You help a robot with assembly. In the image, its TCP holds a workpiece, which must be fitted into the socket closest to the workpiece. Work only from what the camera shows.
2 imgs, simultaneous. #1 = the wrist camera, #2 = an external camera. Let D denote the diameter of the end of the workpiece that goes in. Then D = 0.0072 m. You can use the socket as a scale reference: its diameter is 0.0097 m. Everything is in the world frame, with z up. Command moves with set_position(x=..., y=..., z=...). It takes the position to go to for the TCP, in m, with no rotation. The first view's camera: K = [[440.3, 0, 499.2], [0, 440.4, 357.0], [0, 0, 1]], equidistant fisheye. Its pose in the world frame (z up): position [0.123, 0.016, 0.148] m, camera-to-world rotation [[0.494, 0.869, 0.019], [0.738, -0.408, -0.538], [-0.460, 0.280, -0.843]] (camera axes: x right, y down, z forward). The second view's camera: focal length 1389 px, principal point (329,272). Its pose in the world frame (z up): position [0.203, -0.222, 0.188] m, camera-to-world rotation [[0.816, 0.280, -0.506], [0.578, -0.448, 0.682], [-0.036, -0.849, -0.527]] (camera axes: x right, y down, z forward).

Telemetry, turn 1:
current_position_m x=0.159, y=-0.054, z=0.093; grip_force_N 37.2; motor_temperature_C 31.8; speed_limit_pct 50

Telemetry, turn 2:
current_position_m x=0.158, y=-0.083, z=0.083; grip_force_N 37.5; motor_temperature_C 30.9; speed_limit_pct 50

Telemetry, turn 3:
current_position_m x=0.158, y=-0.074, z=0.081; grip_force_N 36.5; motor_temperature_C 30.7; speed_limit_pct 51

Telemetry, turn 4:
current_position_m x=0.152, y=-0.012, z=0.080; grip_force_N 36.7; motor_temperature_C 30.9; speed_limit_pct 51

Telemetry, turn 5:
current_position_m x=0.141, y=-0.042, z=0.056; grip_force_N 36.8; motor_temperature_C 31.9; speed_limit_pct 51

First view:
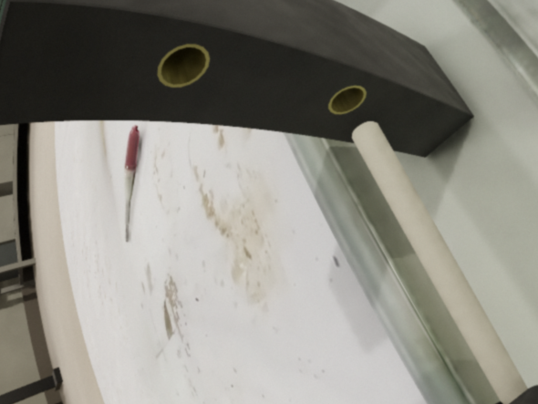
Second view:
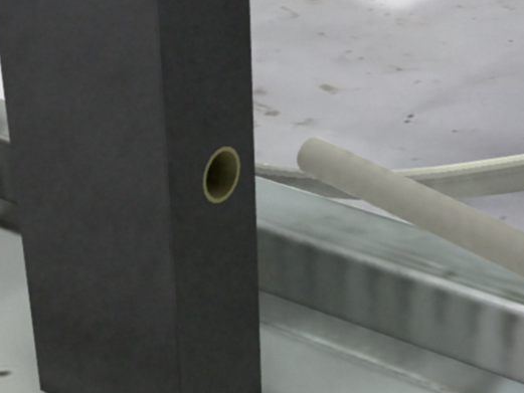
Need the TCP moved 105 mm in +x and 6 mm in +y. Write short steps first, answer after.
Now at x=0.141, y=-0.042, z=0.056
Move by x=0.105, y=0.006, z=0.000
x: 0.141 + 0.105 = 0.246
y: -0.042 + 0.006 = -0.036
z: 0.056 + 0.000 = 0.056
So: set_position(x=0.246, y=-0.036, z=0.056)

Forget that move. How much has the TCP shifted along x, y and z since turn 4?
x=-0.011, y=-0.030, z=-0.024

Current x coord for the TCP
0.141

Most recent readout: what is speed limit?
51%

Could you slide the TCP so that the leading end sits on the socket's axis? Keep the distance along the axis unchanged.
set_position(x=0.141, y=-0.047, z=0.049)
